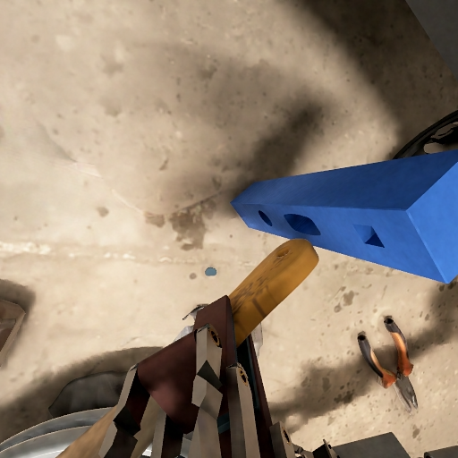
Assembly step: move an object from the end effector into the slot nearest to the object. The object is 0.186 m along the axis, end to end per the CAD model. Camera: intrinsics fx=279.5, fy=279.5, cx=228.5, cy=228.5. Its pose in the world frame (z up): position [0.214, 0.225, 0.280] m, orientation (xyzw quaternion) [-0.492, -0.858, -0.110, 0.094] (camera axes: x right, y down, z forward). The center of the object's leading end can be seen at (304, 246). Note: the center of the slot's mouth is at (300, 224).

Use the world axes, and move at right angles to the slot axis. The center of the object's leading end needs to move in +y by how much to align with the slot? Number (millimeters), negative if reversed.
-13

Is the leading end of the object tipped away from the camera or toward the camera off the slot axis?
away

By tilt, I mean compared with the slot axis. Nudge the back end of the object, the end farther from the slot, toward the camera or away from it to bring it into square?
Away from it

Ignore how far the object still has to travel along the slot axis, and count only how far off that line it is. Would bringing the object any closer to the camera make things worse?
No

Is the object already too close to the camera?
No

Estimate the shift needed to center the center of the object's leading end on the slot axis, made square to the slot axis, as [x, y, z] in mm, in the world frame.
[-4.8, -12.6, -1.4]

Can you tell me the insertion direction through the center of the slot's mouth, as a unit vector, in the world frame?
[-0.94, 0.35, 0.00]
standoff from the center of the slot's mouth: 8 mm
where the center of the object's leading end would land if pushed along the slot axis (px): (312, 239)
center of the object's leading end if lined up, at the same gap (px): (292, 231)
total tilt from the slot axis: 16 degrees
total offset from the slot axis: 14 mm
